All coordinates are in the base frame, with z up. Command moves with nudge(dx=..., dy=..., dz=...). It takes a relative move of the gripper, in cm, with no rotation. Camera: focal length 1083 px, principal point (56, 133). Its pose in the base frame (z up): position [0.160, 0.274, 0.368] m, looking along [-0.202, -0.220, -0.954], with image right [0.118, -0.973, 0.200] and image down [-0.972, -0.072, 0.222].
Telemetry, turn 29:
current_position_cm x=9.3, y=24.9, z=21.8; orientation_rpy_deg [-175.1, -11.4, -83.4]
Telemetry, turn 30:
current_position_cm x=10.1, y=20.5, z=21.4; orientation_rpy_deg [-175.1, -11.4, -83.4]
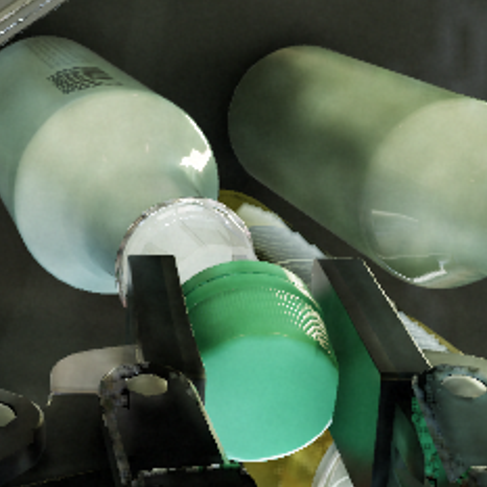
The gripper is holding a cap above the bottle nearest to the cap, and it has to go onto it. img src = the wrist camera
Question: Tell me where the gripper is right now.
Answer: x=10.1, y=20.5, z=21.4

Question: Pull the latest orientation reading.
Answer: [-175.1, -11.4, -83.4]

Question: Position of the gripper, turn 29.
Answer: x=9.3, y=24.9, z=21.8
